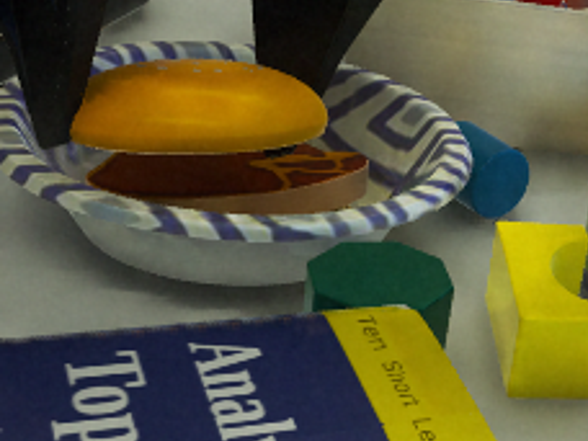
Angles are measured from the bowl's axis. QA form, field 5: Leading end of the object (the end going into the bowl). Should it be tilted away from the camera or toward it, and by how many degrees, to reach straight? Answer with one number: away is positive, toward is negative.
14.7°
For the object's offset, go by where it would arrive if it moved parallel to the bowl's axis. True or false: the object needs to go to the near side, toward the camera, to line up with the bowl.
False
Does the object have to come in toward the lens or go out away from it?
out
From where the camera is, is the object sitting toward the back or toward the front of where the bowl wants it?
front
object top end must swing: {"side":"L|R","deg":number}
{"side":"R","deg":4.5}
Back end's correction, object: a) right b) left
a
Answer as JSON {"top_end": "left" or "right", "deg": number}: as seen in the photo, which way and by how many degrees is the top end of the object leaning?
{"top_end": "left", "deg": 4.5}
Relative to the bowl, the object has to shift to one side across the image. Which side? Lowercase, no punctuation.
right
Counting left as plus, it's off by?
13 mm
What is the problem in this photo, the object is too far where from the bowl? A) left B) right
A
